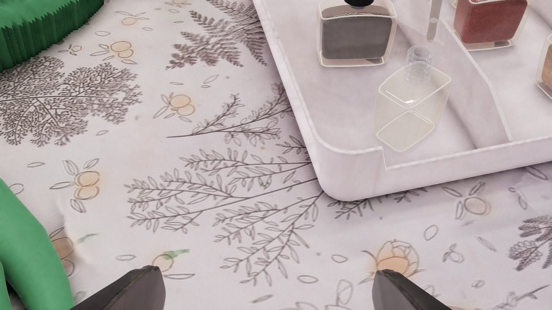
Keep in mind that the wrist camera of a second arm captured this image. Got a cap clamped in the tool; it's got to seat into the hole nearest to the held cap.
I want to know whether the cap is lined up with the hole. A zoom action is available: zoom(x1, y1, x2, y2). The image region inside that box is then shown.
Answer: zoom(380, 0, 480, 100)
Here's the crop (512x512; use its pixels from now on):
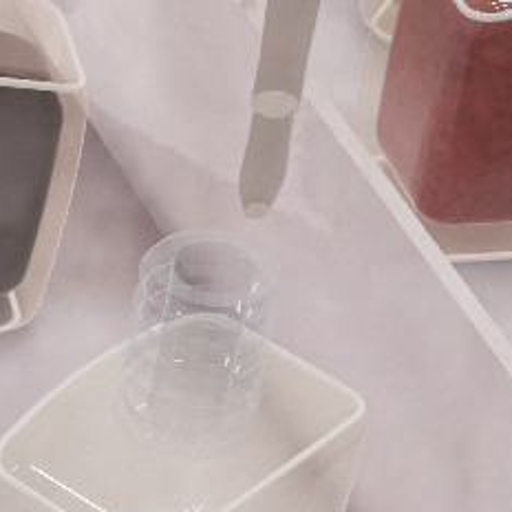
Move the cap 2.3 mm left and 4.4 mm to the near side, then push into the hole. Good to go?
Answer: Yes. It's already straight, so go ahead.
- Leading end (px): [256, 210]
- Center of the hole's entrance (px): [214, 267]
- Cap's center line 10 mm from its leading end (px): [275, 104]
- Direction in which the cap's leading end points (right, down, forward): [0.05, 0.67, 0.74]
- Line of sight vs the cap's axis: 54°
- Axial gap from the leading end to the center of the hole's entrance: 2.8 mm
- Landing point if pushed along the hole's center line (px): [250, 239]
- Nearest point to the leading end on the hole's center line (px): [220, 238]
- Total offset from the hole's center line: 4.9 mm
